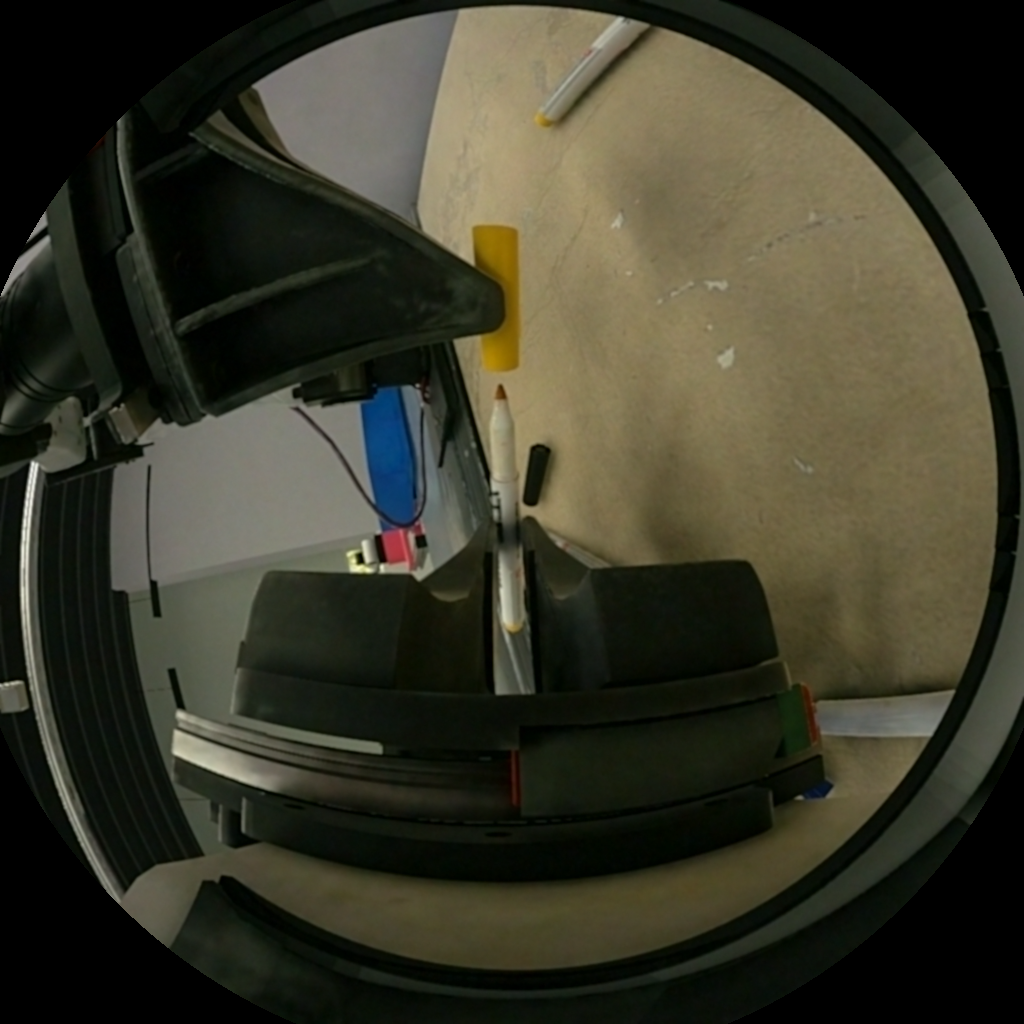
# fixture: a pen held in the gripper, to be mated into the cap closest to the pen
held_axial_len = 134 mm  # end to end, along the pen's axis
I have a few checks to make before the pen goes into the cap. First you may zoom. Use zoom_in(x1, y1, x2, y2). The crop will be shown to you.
zoom_in(420, 330, 560, 470)
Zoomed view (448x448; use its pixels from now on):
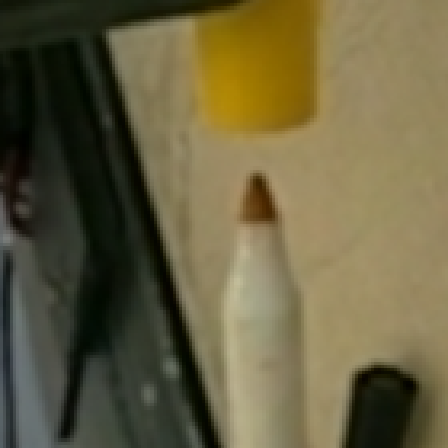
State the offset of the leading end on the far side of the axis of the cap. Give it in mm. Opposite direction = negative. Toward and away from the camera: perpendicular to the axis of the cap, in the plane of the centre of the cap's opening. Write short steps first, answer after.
Leading end at (257, 172), cap at (260, 114)
Gap along the axis ≈ 4.9 mm
Pushed straight in, it lands at (254, 123)
Its miss has a component of 8.8 px toward the camera
Scale that way ≈ 3.79 px/mm
Offset = 8.8 / 3.79 = 2.3 mm
Answer: -2.3
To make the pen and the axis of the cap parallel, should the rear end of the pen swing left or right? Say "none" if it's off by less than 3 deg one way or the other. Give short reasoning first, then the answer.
Leading end at (257, 172)
20 mm back along its center line: (266, 354)
If it were straight, that would be at (267, 355)
The difference has a component of 0.5 px left
At about 9.95 px/mm, that's 0.5 / 9.95 = 0.1 mm
Its rear end leans asin(0.1 / 20) = 0° that way
Answer: none
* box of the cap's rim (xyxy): [210, 97, 311, 132]
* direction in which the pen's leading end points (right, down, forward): [-0.03, -0.73, -0.68]
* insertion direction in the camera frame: [-0.03, -0.74, -0.67]
